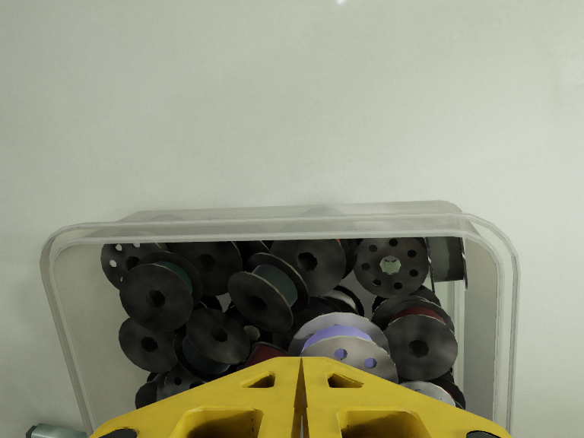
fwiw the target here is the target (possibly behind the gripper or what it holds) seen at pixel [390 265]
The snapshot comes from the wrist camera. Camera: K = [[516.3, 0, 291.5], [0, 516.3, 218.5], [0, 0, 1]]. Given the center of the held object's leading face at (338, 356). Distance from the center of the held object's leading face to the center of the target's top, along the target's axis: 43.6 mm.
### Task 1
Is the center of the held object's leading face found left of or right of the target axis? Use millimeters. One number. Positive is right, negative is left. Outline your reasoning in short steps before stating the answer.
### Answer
Leading end at (338, 356), target at (390, 265)
Gap along the axis ≈ 43.6 mm
Pushed straight on, it lands at (354, 265)
Its miss has a component of 35.4 px left
Scale that way ≈ 3.61 px/mm
Offset = 35.4 / 3.61 = 9.8 mm
=> -9.8
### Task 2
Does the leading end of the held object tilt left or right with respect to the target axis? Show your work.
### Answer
Leading end at (338, 356)
10 mm back along its center line: (343, 388)
If it were straight, that would be at (333, 388)
The difference has a component of 10.3 px right
At about 5.4 px/mm, that's 10.3 / 5.4 = 1.9 mm
Its tail end leans asin(1.9 / 10) = 11° that way, so its leading end points left
=> Left
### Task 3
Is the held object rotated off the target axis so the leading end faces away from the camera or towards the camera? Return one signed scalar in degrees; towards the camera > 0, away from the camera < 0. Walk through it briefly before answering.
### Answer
Leading end at (338, 356)
10 mm back along its center line: (343, 388)
If it were straight, that would be at (333, 388)
The difference has a component of 0.5 px towards the camera
At about 4.39 px/mm, that's 0.5 / 4.39 = 0.1 mm
Its tail end leans asin(0.1 / 10) = 1° that way, so its leading end points away from the camera
=> -1
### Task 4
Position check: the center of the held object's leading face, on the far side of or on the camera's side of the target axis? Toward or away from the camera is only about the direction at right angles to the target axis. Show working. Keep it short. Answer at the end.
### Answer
Leading end at (338, 356), target at (390, 265)
Gap along the axis ≈ 43.6 mm
Pushed straight on, it lands at (354, 265)
Its miss has a component of 4.6 px away from the camera
Scale that way ≈ 3.23 px/mm
Offset = 4.6 / 3.23 = 1.4 mm
=> Far side
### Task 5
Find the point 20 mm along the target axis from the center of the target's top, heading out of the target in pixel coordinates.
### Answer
(389, 300)
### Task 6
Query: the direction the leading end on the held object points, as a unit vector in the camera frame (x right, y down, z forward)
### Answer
[-0.01, -0.35, 0.94]
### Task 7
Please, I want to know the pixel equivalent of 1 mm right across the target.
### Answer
3.7
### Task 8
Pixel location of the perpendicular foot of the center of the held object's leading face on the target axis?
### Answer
(387, 357)
